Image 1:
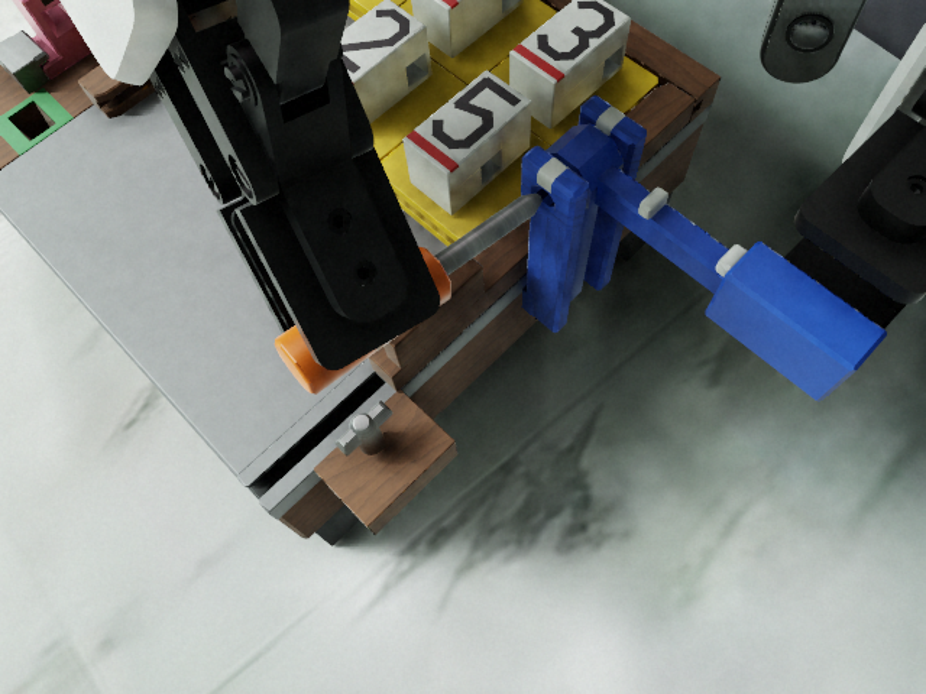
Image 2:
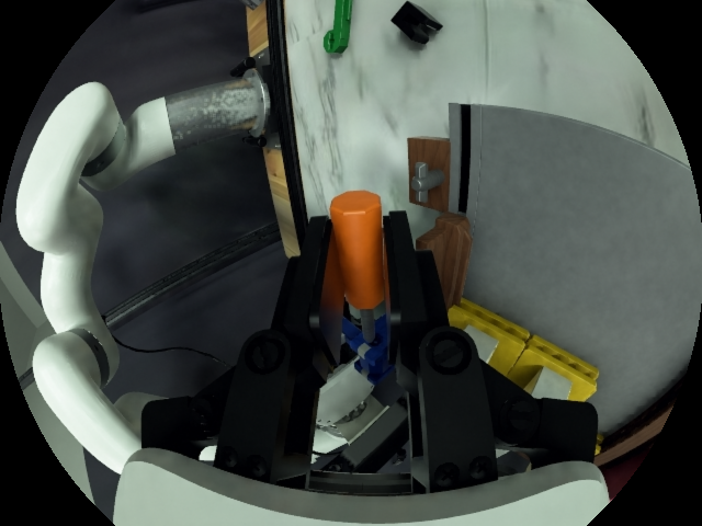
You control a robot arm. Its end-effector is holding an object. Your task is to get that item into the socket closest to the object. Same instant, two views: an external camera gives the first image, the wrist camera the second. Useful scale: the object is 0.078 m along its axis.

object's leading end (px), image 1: (538, 197)
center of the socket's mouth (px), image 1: (543, 199)
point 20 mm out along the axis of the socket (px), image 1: (490, 245)
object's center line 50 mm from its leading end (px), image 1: (387, 302)
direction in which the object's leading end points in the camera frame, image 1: [0.77, -0.57, 0.29]
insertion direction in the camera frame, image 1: [0.71, -0.66, 0.25]
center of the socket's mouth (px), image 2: (374, 339)
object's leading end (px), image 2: (369, 340)
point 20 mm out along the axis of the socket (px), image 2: (372, 314)
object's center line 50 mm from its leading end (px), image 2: (362, 269)
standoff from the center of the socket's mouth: 2 mm
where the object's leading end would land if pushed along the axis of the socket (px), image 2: (369, 342)
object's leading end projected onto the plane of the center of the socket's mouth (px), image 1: (544, 192)
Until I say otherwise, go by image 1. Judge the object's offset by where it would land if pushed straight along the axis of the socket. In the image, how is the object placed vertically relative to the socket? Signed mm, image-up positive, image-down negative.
+1 mm
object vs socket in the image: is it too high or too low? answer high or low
high
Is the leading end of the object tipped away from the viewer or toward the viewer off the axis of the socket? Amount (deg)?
away, 2 degrees
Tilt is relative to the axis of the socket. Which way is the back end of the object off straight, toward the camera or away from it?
Toward the camera, by 2°.
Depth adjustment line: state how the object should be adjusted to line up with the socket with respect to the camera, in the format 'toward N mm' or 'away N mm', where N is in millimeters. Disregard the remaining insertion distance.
away 3 mm
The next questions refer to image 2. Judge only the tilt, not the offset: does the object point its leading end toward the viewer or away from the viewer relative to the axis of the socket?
away
